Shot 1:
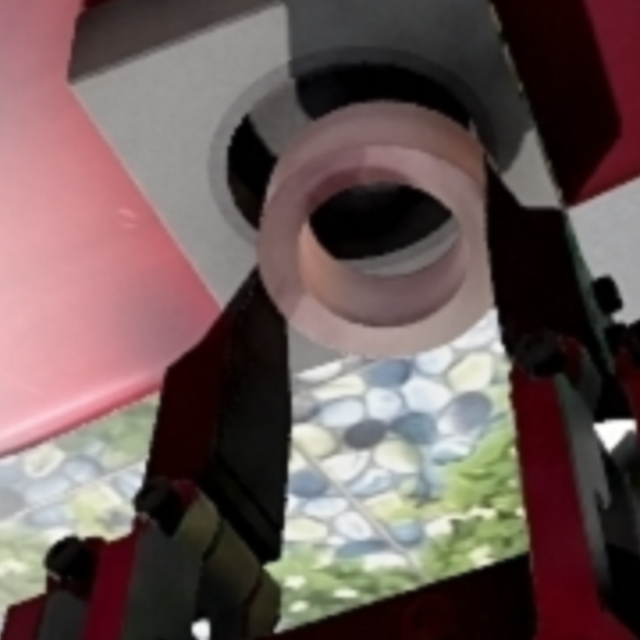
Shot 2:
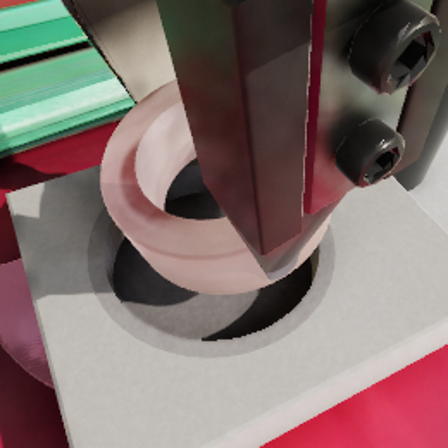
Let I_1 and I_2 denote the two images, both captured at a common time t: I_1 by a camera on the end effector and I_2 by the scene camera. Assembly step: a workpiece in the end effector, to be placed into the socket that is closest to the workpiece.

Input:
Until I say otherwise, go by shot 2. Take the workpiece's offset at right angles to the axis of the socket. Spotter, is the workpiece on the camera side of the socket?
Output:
No
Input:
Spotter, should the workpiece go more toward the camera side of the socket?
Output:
Yes
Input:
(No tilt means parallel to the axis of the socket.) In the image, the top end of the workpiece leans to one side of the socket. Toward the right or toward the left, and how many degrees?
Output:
Toward the left, 11°
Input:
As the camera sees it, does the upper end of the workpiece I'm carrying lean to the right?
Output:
No
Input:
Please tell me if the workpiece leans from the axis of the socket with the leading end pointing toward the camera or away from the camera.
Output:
Away
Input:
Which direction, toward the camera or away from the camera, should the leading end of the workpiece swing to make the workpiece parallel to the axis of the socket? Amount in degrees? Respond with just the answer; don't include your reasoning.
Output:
Toward, 9°
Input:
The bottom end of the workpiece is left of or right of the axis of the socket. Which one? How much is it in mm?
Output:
Right, 4 mm
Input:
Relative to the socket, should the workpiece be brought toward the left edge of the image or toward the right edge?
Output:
It should be brought toward the left edge.
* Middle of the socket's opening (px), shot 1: (353,167)
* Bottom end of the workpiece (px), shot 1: (385,208)
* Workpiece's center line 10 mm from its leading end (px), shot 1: (383,237)
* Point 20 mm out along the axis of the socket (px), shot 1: (364,243)
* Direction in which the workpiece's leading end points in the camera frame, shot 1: [0.03, -0.48, 0.88]
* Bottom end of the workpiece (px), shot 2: (229,199)
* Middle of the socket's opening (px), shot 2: (212,239)
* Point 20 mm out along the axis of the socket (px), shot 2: (209,173)
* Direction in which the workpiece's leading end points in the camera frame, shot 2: [0.17, 0.47, 0.86]
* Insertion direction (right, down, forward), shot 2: [-0.02, 0.61, 0.79]
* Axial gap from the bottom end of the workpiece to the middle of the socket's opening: 7 mm
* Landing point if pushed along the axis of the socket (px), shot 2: (229,220)
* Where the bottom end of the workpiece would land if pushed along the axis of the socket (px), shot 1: (381,183)
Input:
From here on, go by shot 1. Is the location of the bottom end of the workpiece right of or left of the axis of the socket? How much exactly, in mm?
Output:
Right, 4 mm
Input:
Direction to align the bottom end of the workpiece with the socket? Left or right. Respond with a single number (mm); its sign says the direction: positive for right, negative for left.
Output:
-4
